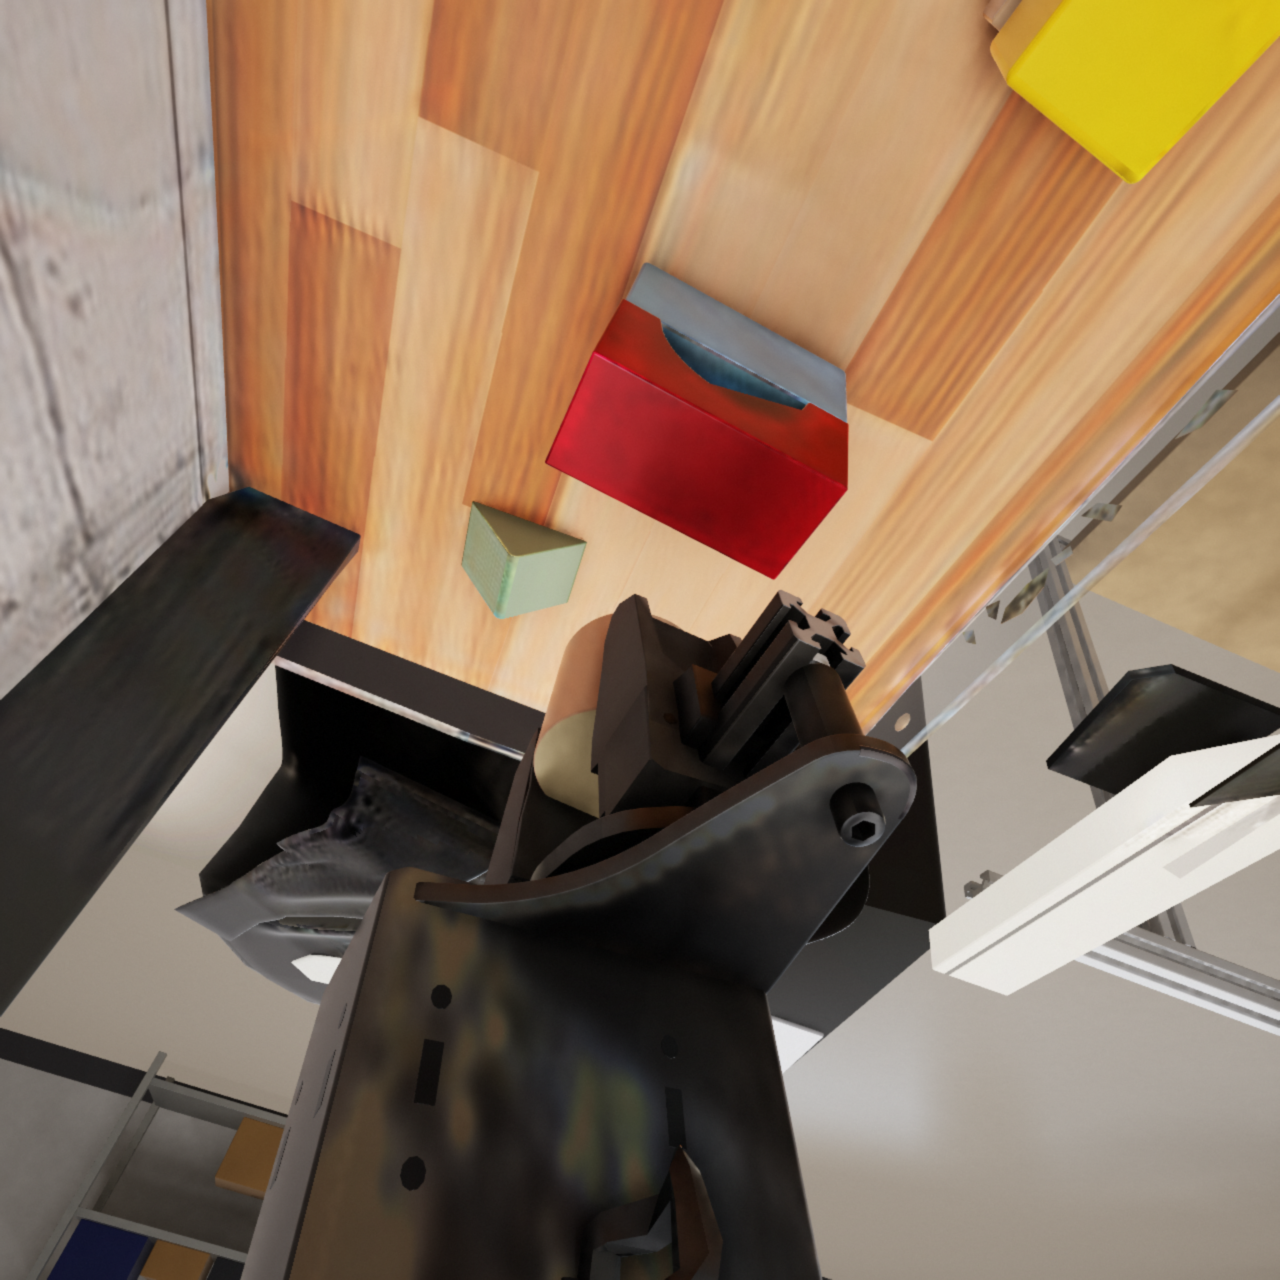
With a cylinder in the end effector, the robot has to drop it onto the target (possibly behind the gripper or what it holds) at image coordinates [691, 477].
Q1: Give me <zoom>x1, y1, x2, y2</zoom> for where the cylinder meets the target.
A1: <zoom>380, 330, 960, 910</zoom>
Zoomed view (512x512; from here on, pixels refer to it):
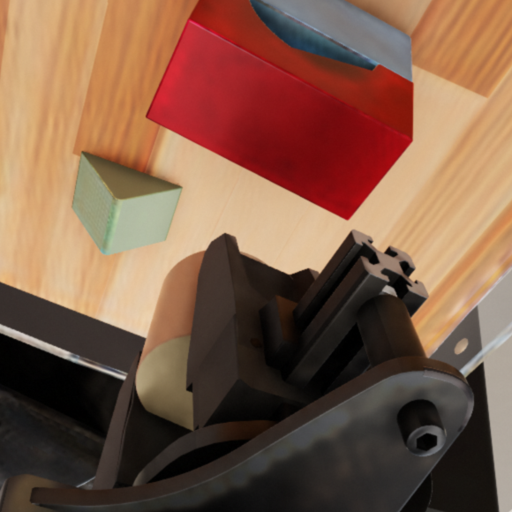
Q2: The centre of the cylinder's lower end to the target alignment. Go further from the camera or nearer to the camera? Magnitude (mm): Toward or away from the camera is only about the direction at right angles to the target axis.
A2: 22.6 mm nearer
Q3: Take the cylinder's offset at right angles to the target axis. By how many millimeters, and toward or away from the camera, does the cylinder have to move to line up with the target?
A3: 22.6 mm toward the camera.
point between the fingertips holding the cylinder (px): (211, 322)
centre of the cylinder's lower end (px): (224, 301)
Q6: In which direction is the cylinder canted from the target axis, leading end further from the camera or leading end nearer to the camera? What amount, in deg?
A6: 9° further
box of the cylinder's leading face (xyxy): [161, 247, 288, 349]
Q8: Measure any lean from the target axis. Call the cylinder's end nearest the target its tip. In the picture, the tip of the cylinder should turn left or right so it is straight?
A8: right
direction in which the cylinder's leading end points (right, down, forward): [0.10, -0.58, 0.81]
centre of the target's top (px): (275, 130)
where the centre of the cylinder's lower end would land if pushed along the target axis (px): (251, 199)
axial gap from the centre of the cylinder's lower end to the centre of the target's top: 38.4 mm
